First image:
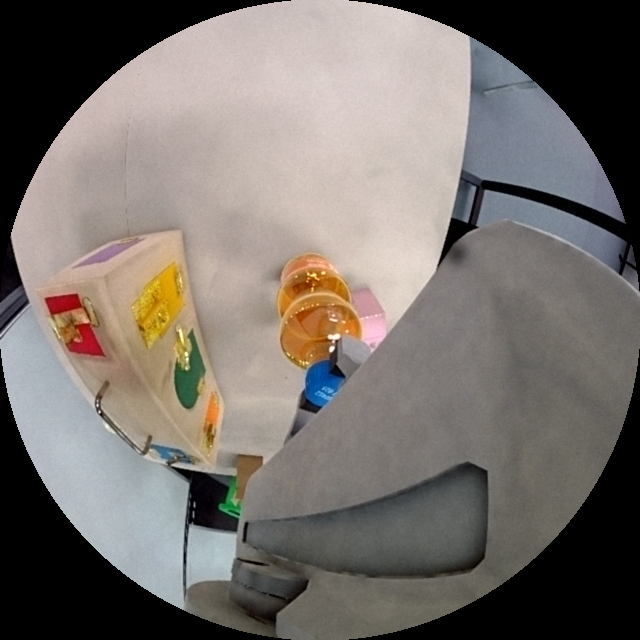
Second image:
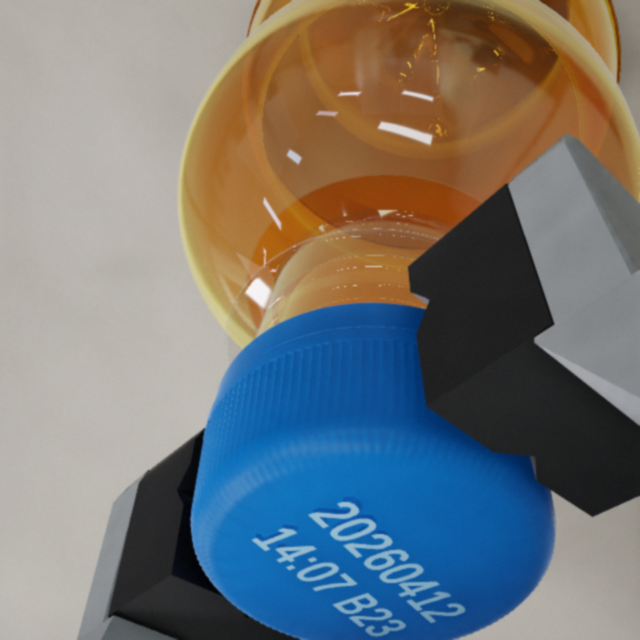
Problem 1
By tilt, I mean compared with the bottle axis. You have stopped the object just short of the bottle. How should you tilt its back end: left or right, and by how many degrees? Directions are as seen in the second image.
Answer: Left, 6.3°
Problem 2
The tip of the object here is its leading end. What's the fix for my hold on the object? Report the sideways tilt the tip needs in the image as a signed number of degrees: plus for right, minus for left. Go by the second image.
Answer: 6.3°
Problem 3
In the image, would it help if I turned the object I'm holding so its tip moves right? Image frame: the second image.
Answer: Yes
